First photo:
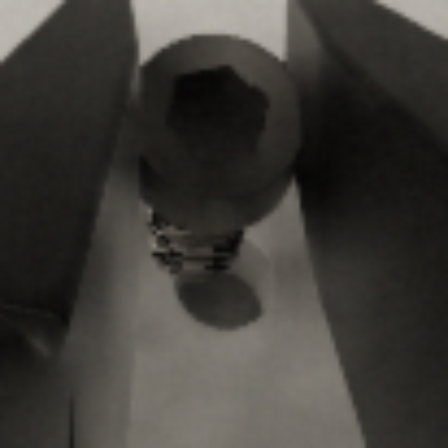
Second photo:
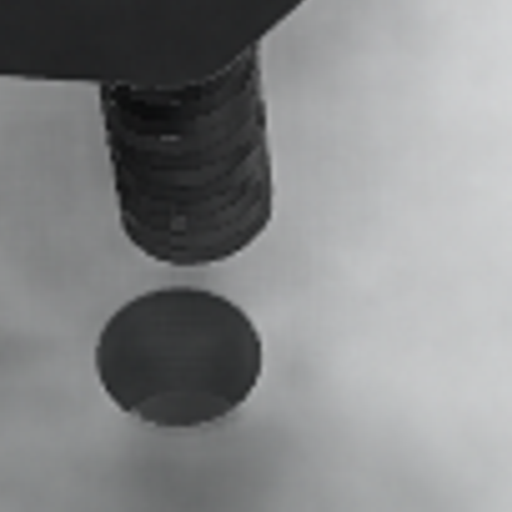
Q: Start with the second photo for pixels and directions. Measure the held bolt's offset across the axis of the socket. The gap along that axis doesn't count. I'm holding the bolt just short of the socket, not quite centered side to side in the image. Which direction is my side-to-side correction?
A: Leftward.

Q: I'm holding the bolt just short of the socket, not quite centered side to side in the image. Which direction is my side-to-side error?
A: Rightward.

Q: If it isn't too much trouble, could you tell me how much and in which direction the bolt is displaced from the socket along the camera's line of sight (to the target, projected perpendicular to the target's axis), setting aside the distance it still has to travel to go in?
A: 3 mm away from the camera

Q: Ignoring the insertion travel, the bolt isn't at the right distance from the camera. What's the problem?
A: It's too far from the camera.

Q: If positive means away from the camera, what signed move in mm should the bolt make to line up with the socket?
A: -3 mm

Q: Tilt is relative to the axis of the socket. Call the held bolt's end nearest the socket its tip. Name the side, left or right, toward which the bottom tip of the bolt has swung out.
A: right

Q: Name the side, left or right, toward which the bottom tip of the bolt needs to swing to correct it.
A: left
